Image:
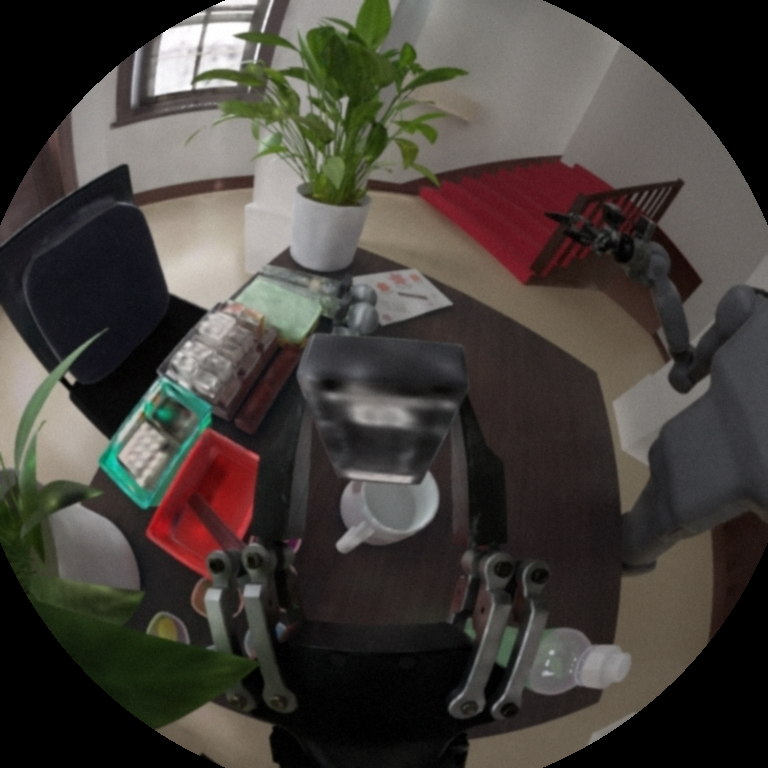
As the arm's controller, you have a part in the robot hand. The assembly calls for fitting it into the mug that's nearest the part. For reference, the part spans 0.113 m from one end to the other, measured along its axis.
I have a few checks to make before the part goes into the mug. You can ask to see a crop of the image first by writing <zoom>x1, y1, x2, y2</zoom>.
<zoom>110, 290, 570, 750</zoom>
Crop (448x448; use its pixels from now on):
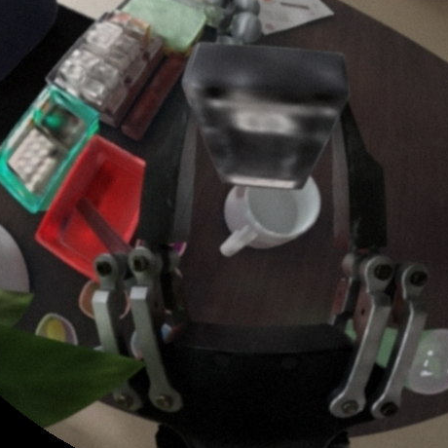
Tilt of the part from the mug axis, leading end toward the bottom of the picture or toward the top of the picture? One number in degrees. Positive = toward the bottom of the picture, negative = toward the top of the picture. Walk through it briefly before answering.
Leading end at [263, 176]
50 mm back along its center line: [264, 146]
If it were straight, that would be at [291, 148]
The difference has a component of 0.8 px toward the top of the picture
At about 1.8 px/mm, that's 0.8 / 1.8 = 0.4 mm
Its rear end leans asin(0.4 / 50) = 0° that way
Answer: 0
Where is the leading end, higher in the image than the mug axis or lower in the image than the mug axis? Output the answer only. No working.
lower
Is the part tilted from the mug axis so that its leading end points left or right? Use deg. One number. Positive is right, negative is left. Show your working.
Leading end at [263, 176]
50 mm back along its center line: [264, 146]
If it were straight, that would be at [291, 148]
The difference has a component of 25.4 px left
At about 1.88 px/mm, that's 25.4 / 1.88 = 13.5 mm
Its rear end leans asin(13.5 / 50) = 16° that way, so its leading end points right
Answer: 16
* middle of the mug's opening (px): [284, 198]
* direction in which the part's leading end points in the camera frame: [-0.02, 0.58, 0.82]
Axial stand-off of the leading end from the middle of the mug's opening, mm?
Hard to tell from this far: probably 87 to 118 mm. A closer look would settle it.
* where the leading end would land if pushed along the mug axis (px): [236, 203]
